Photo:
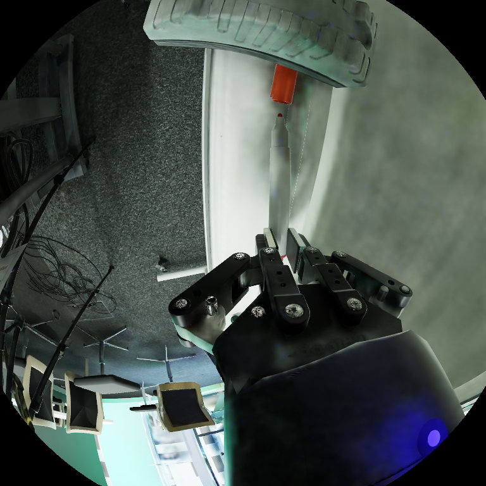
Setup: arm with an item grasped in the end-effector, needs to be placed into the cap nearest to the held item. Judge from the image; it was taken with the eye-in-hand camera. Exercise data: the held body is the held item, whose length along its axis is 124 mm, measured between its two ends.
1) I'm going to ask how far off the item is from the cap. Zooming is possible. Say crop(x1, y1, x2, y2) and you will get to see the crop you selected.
crop(230, 70, 330, 170)
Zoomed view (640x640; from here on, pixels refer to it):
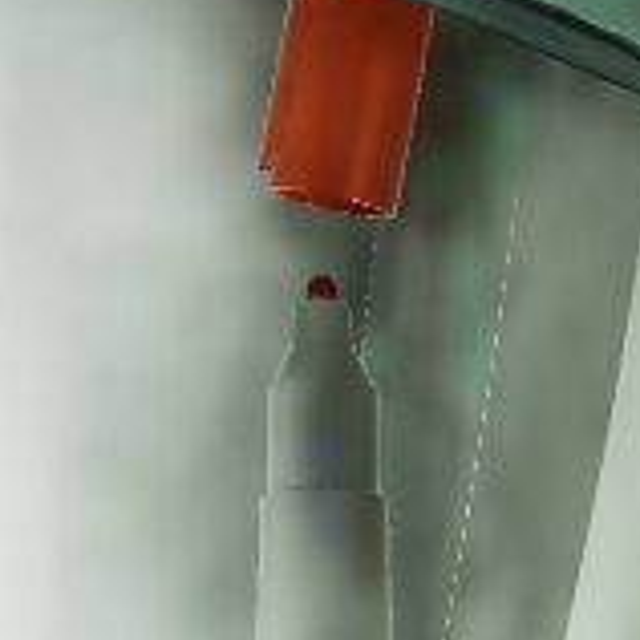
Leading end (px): (321, 277)
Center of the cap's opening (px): (331, 202)
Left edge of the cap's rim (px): (276, 191)
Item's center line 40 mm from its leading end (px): (324, 575)
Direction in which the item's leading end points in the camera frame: [0.00, -0.95, -0.31]
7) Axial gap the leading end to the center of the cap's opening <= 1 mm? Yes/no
No
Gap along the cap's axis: 10 mm
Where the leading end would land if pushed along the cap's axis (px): (336, 203)
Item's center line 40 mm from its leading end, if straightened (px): (259, 565)
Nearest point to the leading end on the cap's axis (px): (316, 276)
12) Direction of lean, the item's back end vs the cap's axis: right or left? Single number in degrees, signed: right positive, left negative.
12
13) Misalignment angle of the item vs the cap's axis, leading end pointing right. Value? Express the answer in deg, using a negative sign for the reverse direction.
-12
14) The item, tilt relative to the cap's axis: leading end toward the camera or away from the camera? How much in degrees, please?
Away, 17°
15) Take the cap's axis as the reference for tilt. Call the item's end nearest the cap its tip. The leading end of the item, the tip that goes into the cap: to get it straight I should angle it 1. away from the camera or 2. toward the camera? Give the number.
2
